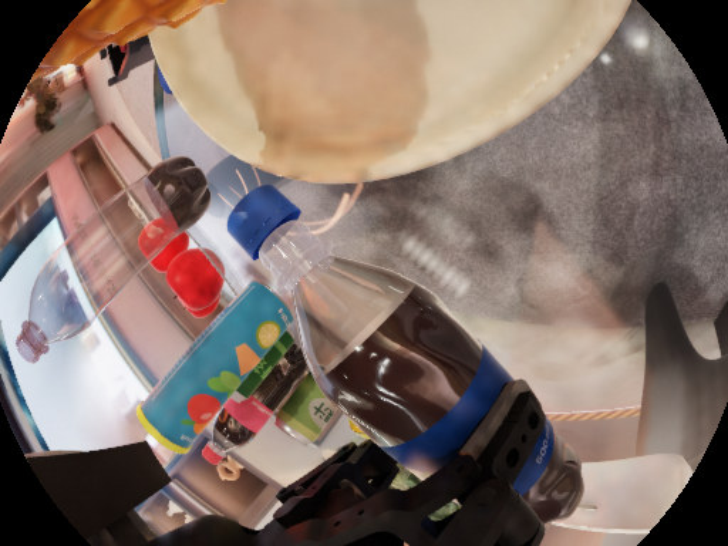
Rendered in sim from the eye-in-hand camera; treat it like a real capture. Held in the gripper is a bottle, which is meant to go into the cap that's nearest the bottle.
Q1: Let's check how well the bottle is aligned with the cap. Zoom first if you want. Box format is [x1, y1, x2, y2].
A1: [180, 140, 430, 390]
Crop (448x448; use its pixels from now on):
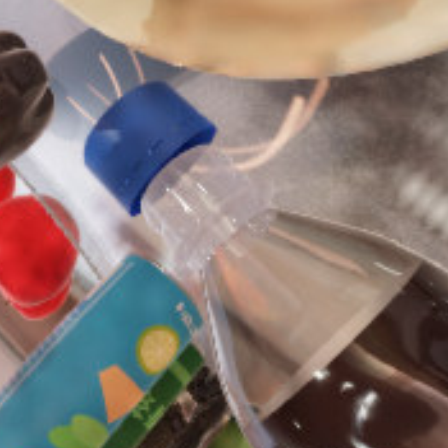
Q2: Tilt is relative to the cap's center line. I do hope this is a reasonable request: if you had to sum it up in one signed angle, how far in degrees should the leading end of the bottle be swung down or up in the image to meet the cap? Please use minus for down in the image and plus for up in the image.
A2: -3°
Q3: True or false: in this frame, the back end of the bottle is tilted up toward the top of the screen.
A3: False
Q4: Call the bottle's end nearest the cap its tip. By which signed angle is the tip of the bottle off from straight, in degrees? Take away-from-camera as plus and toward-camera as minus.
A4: +14°
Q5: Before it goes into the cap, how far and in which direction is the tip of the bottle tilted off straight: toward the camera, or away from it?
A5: 14° away from the camera
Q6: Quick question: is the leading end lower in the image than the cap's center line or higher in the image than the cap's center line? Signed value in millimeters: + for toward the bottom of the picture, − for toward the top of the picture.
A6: +1
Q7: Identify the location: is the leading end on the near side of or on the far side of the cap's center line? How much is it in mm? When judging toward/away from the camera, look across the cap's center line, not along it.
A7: Can't tell exactly from this view: somewhere between 1 mm to the near side and 11 mm to the far side. A closer look or another angle would help.
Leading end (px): [179, 181]
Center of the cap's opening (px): [162, 160]
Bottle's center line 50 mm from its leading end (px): [315, 326]
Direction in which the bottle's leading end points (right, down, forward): [-0.70, -0.71, 0.10]
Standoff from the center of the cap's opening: 7 mm
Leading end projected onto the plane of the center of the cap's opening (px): [162, 164]
